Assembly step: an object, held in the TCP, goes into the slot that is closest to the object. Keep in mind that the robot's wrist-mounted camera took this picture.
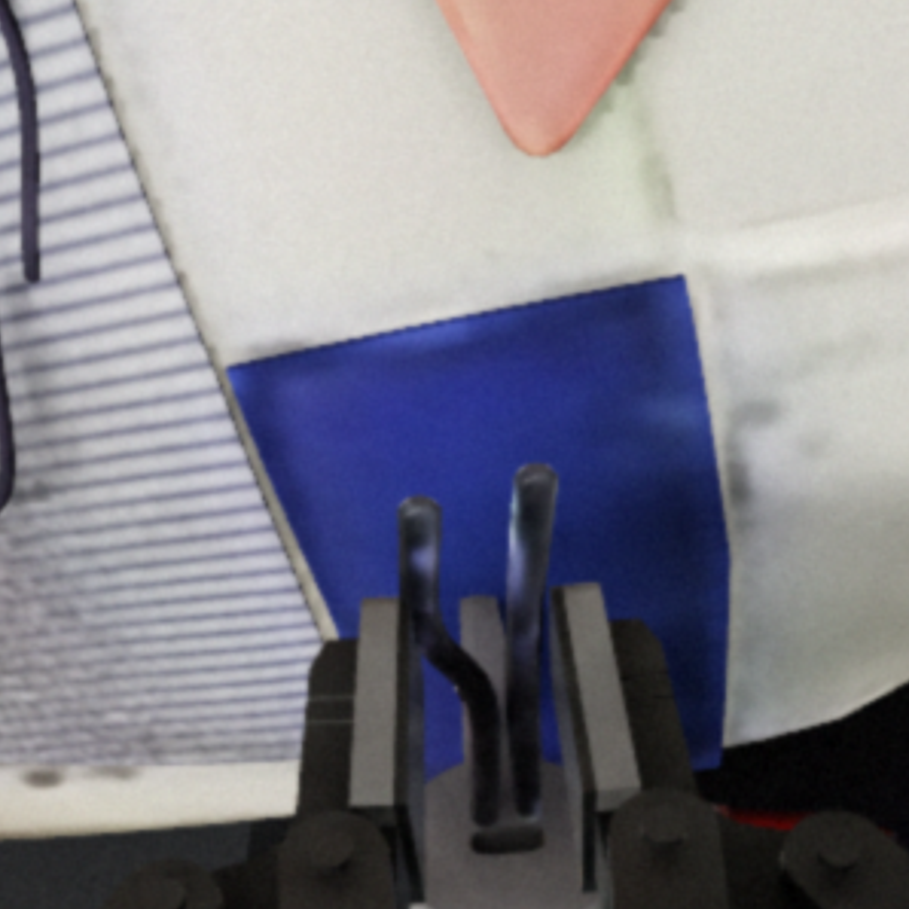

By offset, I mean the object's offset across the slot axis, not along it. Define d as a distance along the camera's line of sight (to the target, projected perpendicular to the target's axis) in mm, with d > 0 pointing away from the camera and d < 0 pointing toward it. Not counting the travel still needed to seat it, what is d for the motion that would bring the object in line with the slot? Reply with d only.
-3.1
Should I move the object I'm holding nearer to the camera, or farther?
I should move it nearer.
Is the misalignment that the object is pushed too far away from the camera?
Yes
